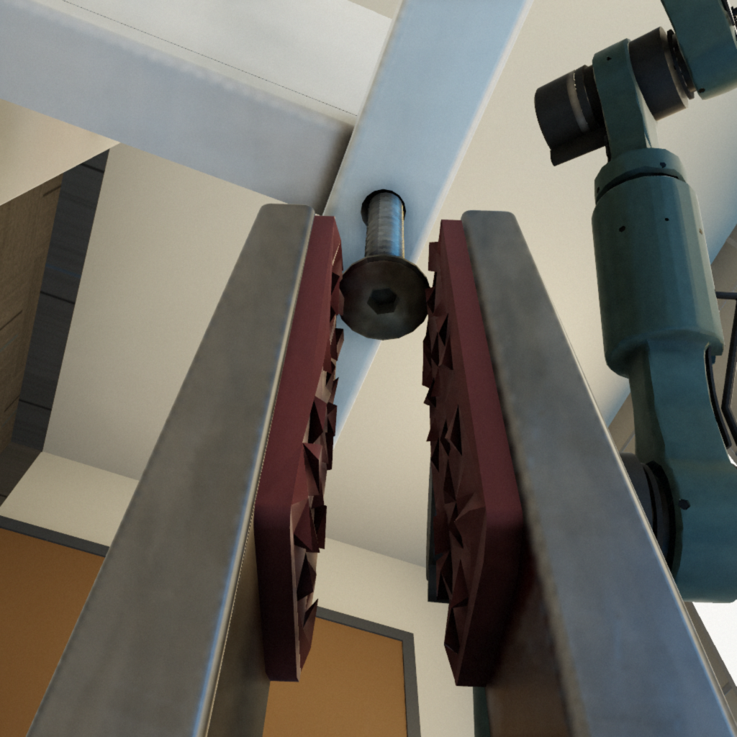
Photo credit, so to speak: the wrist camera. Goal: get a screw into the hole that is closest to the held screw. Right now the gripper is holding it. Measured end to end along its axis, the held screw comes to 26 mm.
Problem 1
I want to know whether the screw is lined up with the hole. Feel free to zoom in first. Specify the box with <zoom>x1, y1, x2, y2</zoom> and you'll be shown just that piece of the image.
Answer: <zoom>290, 150, 470, 330</zoom>
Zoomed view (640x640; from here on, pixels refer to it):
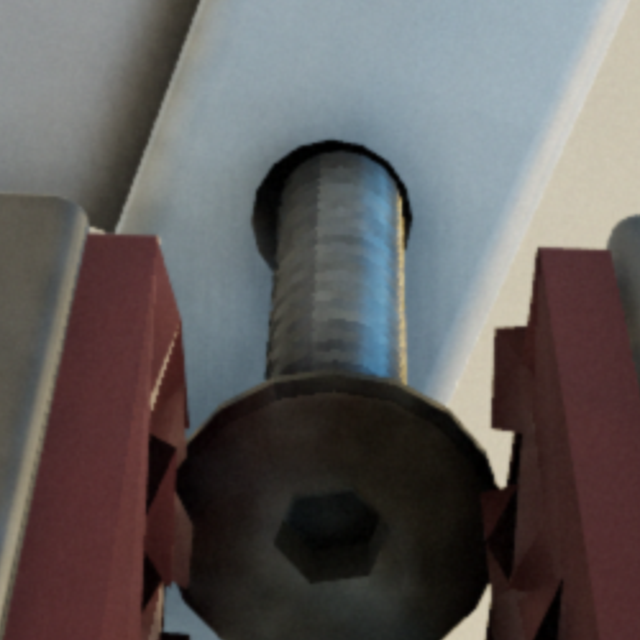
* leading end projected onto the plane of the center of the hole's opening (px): [339, 182]
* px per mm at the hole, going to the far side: 24.5
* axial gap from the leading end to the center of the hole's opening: 0.32 cm
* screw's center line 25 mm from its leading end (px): [332, 523]
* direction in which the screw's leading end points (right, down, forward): [0.03, -0.58, 0.82]
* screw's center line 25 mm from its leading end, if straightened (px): [346, 439]
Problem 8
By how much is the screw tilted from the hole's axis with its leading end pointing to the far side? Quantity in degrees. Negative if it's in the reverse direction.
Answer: -6
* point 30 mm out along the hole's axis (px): [336, 510]
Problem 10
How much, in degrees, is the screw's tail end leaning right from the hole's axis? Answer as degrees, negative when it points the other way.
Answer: -1
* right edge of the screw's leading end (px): [402, 203]
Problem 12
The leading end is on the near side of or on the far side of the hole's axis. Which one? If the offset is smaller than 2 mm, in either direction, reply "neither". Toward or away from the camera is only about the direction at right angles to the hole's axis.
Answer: neither
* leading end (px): [340, 205]
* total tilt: 6°
